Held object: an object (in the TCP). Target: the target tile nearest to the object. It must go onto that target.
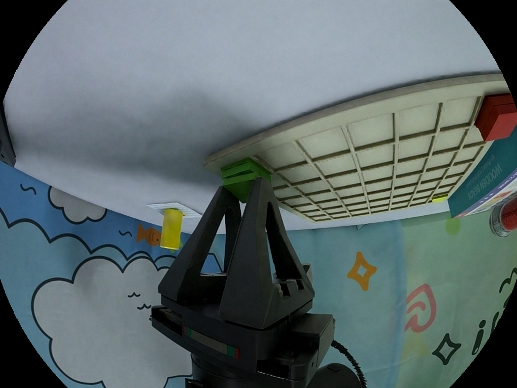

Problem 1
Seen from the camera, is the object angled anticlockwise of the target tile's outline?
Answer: No
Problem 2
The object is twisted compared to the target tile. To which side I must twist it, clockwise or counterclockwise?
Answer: Counterclockwise
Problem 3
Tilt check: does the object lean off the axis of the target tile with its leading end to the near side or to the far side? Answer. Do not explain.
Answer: Far side
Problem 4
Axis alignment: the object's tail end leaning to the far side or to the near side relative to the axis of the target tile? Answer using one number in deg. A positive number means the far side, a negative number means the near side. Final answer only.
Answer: -9
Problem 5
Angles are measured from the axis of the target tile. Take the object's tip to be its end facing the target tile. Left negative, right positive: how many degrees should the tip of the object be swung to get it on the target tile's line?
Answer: -7°
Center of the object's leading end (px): [249, 186]
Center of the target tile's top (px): [246, 181]
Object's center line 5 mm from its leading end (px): [248, 192]
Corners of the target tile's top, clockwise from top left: [220, 178], [248, 169], [271, 183], [244, 190]
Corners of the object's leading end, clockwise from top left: [224, 179], [256, 171], [274, 193], [243, 197]
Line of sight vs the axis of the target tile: 66 degrees
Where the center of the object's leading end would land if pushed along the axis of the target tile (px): [249, 180]
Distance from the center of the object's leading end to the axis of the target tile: 2.9 mm
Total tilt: 11 degrees
